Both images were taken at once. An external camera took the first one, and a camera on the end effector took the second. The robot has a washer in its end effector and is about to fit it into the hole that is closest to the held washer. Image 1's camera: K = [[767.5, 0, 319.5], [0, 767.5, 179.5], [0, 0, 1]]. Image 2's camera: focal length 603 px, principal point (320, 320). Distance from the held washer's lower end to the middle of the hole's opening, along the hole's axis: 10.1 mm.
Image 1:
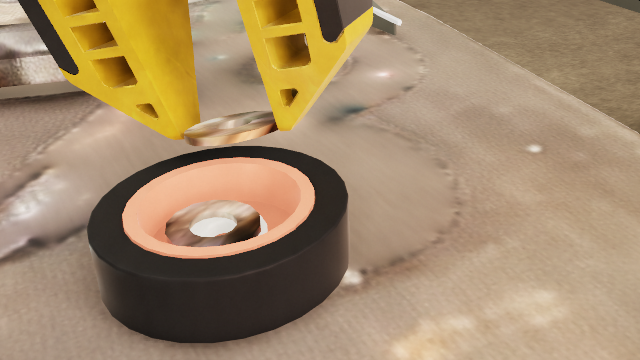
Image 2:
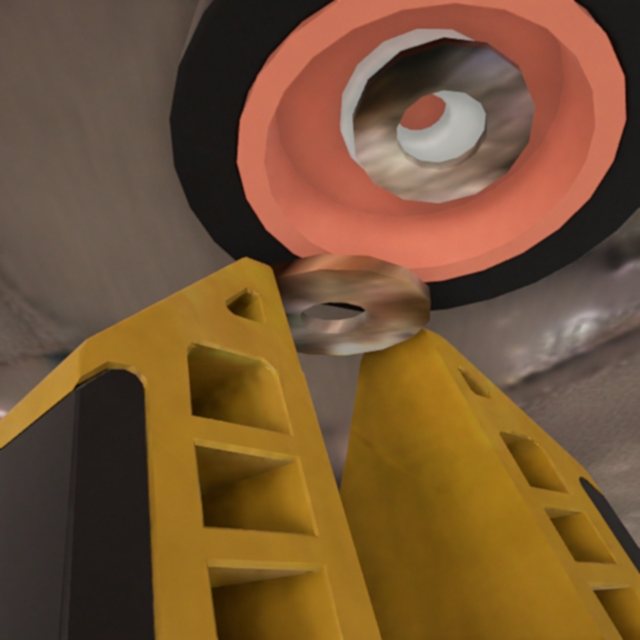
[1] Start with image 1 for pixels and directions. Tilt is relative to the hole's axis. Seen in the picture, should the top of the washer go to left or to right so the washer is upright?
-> right
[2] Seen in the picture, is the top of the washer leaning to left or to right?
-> left
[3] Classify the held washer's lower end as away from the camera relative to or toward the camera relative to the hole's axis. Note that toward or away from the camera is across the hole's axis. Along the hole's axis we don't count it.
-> Away
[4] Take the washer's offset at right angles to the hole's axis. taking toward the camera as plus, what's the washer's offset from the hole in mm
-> -22.0 mm
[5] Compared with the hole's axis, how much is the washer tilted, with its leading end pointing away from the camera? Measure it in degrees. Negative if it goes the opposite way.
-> -13
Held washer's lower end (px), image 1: (235, 131)
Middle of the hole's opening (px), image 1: (219, 201)
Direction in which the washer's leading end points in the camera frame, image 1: [0.17, 0.94, 0.29]
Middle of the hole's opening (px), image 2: (424, 162)
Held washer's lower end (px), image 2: (334, 304)
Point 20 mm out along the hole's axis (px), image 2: (442, 261)
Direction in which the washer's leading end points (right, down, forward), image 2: [-0.02, -0.90, 0.43]
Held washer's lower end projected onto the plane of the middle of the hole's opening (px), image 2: (333, 259)
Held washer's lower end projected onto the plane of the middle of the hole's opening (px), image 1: (238, 161)
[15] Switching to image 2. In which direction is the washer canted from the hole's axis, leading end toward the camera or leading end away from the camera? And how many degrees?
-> 14 degrees toward
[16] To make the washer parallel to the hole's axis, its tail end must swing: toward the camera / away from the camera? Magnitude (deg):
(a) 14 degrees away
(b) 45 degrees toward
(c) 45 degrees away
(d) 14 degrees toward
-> d
